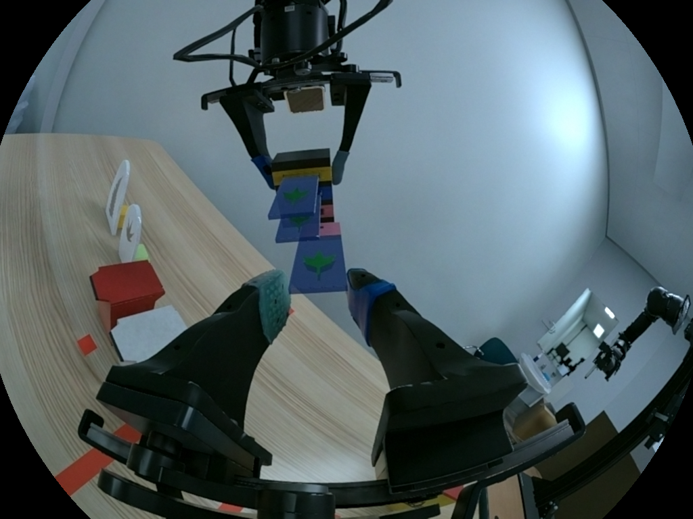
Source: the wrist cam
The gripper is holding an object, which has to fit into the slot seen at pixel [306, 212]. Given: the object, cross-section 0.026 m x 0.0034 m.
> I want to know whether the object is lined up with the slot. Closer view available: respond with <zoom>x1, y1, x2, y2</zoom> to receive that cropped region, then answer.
<zoom>200, 140, 420, 360</zoom>
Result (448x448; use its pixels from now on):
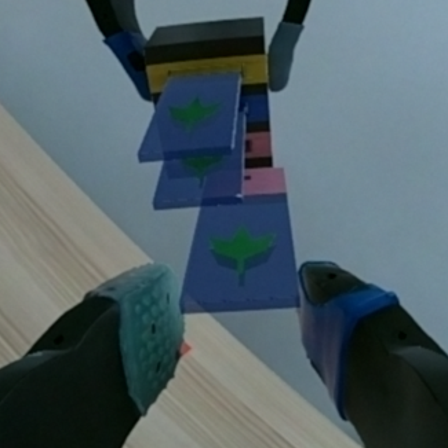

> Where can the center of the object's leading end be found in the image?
[246, 173]

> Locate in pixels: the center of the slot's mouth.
[217, 147]

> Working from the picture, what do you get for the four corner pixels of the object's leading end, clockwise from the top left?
[207, 171], [284, 166], [284, 176], [208, 180]

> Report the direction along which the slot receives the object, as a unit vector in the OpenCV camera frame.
[-0.06, -0.65, 0.76]

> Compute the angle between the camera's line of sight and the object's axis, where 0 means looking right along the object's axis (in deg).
21

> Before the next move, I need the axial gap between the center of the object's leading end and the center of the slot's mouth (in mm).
30

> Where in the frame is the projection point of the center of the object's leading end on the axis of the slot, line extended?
[211, 189]

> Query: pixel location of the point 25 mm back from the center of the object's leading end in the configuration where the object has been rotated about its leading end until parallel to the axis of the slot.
[244, 218]

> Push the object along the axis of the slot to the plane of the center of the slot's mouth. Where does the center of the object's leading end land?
[247, 132]

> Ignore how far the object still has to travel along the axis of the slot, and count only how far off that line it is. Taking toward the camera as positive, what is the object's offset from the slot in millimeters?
8 mm

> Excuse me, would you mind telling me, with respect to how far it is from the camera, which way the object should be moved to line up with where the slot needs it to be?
Farther from the camera

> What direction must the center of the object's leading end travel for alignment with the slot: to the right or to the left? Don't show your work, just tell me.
left

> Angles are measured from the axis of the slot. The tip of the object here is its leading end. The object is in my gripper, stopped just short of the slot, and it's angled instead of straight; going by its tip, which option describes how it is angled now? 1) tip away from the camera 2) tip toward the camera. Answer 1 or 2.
1

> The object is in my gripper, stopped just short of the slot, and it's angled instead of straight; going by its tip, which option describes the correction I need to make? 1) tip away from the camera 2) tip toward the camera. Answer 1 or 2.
2

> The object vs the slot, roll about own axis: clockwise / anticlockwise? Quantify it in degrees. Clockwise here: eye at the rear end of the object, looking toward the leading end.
0 degrees

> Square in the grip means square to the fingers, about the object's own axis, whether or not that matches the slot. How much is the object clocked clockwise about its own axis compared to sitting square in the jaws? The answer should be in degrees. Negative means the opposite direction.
0
